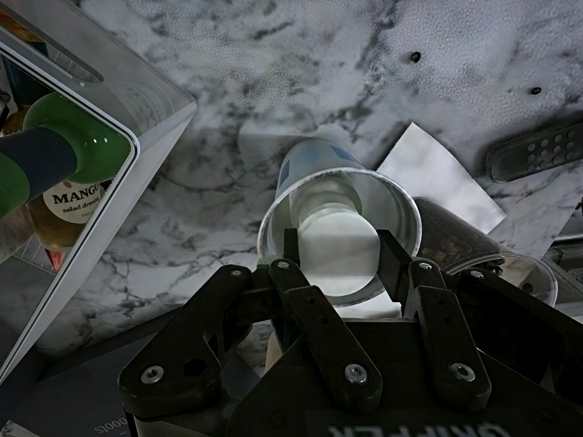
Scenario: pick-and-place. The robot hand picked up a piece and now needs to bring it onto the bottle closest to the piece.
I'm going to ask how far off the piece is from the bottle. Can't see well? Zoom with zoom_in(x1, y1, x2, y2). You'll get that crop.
zoom_in(210, 130, 400, 320)
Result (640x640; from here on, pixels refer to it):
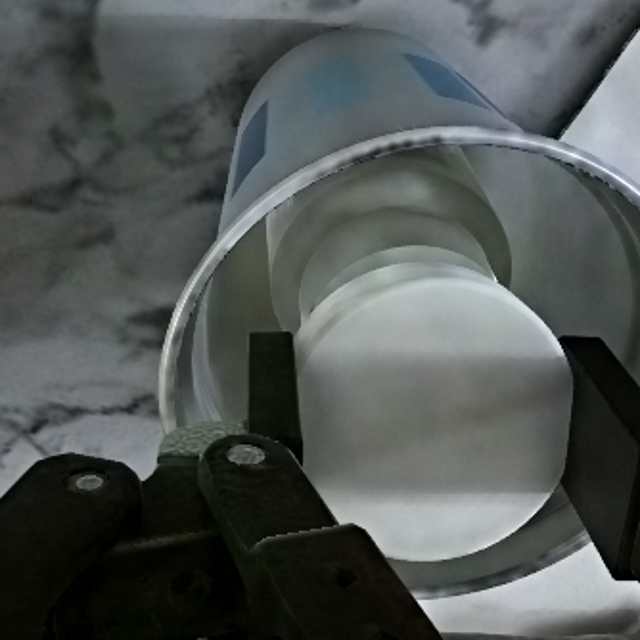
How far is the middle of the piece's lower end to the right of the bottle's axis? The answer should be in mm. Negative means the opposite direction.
-1
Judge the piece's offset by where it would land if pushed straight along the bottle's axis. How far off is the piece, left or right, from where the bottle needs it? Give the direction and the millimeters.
1 mm left
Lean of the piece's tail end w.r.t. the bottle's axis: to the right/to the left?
Right
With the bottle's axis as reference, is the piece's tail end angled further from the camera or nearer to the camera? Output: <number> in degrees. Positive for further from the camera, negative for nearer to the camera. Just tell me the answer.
-16.1
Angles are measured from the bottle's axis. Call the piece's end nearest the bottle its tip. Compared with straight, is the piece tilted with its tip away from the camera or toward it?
It's tilted with its tip away from the camera.
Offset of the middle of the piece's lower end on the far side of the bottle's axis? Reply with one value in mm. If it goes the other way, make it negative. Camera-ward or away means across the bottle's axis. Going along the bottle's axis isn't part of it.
-7
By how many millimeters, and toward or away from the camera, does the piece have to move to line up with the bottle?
7 mm away from the camera.
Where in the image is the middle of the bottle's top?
(407,338)
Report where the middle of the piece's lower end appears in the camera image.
(416,399)
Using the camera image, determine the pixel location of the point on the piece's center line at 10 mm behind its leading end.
(428,418)
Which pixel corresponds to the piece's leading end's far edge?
(456,522)
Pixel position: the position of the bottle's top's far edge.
(430,419)
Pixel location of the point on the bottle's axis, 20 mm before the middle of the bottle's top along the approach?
(424,397)
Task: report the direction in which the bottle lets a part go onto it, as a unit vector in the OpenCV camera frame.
[-0.04, -0.49, 0.87]
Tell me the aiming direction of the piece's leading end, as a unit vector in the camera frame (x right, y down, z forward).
[-0.05, -0.21, 0.98]
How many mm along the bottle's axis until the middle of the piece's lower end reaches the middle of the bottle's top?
30 mm
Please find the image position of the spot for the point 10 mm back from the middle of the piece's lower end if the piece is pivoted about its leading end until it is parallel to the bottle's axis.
(426,435)
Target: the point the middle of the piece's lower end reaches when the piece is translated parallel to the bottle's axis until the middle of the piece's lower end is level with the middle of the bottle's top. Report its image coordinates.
(391,309)
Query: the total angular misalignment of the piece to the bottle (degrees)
17.1°
